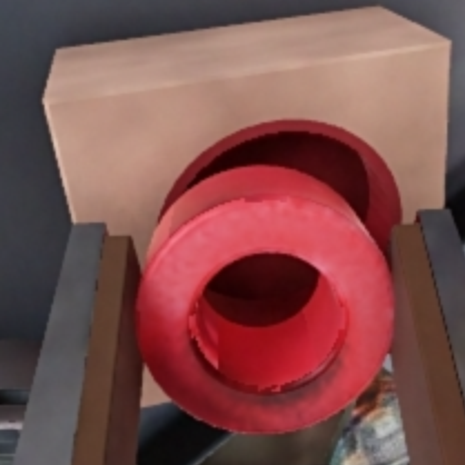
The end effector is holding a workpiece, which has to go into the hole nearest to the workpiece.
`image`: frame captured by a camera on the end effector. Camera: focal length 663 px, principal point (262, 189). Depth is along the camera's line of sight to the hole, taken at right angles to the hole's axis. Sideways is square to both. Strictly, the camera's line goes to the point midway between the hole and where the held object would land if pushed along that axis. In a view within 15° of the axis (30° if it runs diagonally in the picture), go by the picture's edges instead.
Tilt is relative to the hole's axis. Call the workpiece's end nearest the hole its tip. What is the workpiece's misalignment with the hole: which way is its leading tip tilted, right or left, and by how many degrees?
Right, 4 degrees

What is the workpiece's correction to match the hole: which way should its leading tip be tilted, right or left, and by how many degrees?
Left, 4 degrees

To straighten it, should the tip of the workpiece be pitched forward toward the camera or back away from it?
The tip should be pitched forward toward the camera.

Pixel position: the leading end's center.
(259, 272)

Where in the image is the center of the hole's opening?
(282, 239)

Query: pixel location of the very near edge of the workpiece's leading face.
(216, 171)

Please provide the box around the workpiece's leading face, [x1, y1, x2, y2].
[146, 164, 368, 371]

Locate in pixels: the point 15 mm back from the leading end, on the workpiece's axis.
(268, 322)

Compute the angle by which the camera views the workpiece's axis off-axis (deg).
23°

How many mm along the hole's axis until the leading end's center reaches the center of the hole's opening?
7.0 mm

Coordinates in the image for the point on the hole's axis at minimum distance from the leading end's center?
(294, 263)

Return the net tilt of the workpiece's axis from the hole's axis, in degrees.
13°
